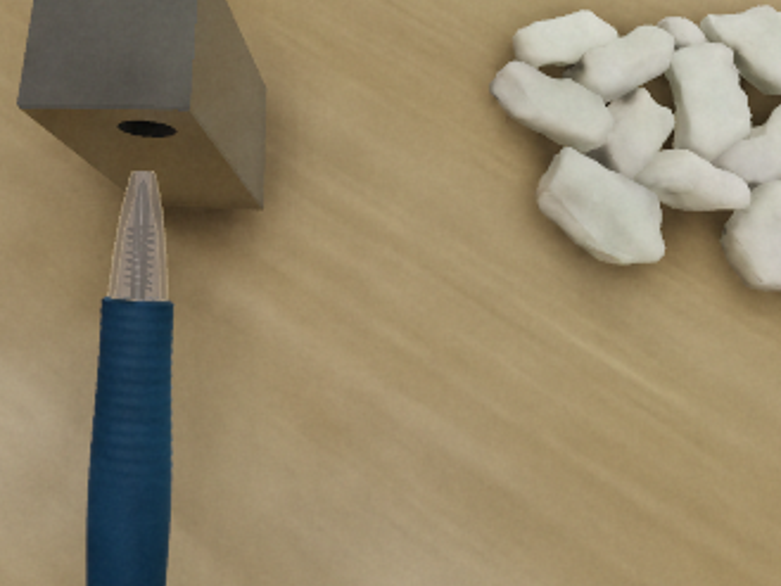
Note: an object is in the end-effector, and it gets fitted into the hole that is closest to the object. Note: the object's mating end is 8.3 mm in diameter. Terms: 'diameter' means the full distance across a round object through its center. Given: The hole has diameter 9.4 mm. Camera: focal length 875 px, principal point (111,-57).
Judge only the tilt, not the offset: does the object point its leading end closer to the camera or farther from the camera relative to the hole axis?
Closer
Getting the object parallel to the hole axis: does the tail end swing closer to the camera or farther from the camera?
Closer
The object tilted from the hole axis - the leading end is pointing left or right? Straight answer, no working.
Left
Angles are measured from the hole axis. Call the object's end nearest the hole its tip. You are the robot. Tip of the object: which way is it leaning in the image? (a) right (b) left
b
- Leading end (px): (143,171)
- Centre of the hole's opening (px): (146,129)
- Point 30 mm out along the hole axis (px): (128,336)
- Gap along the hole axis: 6.5 mm
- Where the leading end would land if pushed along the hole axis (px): (147,129)
